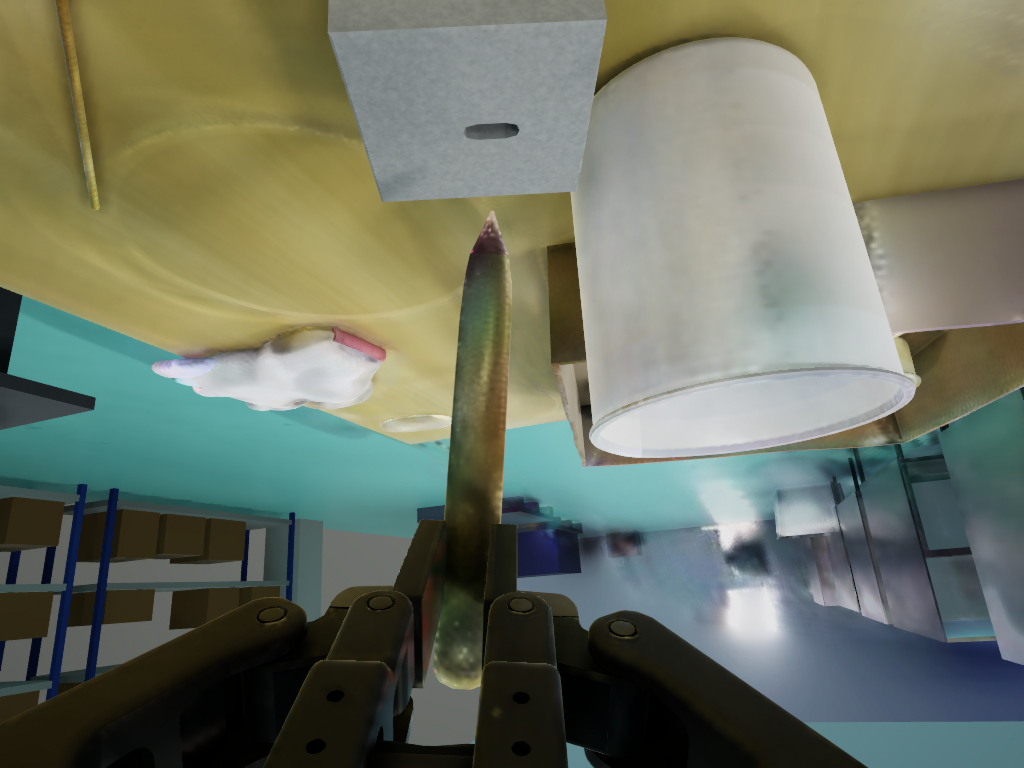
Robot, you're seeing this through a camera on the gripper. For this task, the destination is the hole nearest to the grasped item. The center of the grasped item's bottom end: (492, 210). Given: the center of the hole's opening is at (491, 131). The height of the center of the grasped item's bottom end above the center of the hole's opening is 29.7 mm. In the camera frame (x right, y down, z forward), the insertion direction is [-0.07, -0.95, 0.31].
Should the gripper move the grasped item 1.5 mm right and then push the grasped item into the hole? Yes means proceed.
No. Tilt the grasped item's rear end 7° right and 3° towards the camera, pivoting on its leading end. Then make that move, and slide it straight in.
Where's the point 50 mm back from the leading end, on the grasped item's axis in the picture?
(481, 366)
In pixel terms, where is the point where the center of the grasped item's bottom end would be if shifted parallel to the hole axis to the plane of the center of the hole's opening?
(486, 131)
